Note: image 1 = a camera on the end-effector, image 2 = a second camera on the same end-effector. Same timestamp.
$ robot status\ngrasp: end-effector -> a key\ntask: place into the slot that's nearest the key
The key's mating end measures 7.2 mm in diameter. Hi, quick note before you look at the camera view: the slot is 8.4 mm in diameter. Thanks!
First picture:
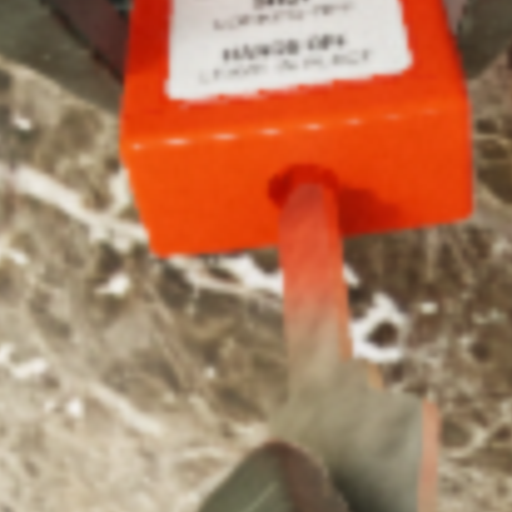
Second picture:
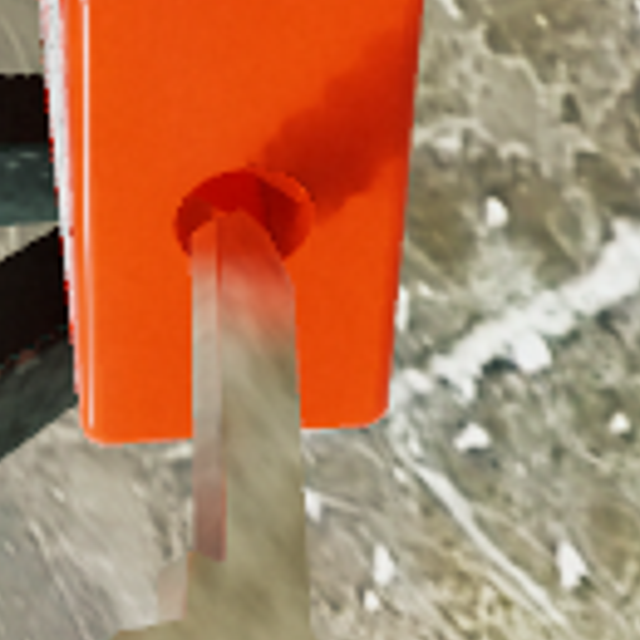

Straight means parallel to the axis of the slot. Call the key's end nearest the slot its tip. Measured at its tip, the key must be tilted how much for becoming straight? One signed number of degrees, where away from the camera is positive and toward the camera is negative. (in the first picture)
-6°

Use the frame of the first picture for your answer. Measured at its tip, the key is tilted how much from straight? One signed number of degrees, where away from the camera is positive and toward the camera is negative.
+6°
